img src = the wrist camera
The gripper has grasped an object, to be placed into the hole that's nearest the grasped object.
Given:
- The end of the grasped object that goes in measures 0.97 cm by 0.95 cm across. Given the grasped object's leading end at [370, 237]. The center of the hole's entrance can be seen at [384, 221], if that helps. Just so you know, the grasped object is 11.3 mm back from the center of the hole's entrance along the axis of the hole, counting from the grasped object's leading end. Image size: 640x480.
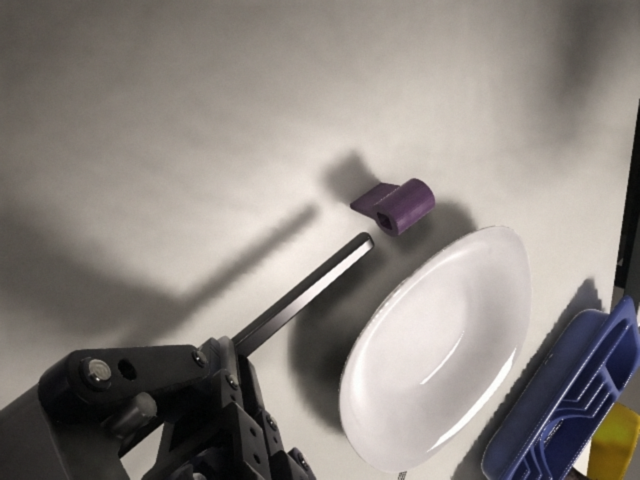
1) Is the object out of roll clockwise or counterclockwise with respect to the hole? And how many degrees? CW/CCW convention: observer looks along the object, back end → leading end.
Can't tell exactly from this view: somewhere between 1° clockwise and 27° counterclockwise. A closer look or another angle would help.
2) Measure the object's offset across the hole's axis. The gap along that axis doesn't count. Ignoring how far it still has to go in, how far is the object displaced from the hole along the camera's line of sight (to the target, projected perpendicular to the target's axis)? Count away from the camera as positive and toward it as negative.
+4.2 mm
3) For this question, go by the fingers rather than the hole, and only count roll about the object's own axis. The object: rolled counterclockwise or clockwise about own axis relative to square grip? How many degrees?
Hard to tell from this view: somewhere between 24° clockwise and 5° counterclockwise. A closer look or another angle would help.
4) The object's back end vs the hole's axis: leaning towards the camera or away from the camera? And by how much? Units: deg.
away, 3°
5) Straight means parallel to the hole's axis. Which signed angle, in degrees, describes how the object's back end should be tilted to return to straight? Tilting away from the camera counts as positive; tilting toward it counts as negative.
-3°
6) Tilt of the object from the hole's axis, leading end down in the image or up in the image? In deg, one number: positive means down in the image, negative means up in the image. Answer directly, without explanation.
-3
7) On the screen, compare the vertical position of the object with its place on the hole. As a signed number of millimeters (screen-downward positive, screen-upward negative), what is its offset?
+2.6 mm
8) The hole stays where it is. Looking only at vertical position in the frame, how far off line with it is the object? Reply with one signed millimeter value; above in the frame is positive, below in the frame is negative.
-2.6 mm
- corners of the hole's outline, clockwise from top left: [375, 211], [388, 216], [393, 231], [381, 225]
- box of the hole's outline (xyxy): [375, 211, 393, 231]
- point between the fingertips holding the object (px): [223, 363]
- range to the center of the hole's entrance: 18.3 cm
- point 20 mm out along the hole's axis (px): [358, 240]
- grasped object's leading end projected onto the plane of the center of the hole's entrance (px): [384, 226]
